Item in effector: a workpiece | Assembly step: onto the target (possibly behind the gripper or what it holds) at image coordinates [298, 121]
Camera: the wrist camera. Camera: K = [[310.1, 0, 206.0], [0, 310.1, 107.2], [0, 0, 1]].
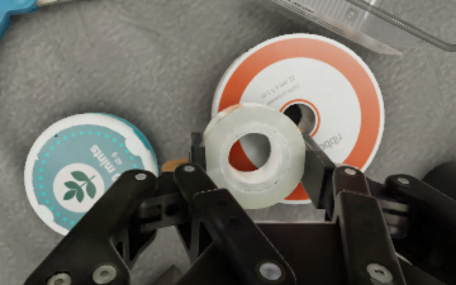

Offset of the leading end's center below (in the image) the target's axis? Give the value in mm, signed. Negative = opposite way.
14
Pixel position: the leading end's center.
(250, 148)
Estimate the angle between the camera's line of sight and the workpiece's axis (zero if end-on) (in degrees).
17°
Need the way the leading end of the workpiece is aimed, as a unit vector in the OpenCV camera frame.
[-0.04, -0.11, 0.99]
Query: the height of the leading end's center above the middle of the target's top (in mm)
5 mm
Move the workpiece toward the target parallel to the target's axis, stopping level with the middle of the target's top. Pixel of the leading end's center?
(249, 146)
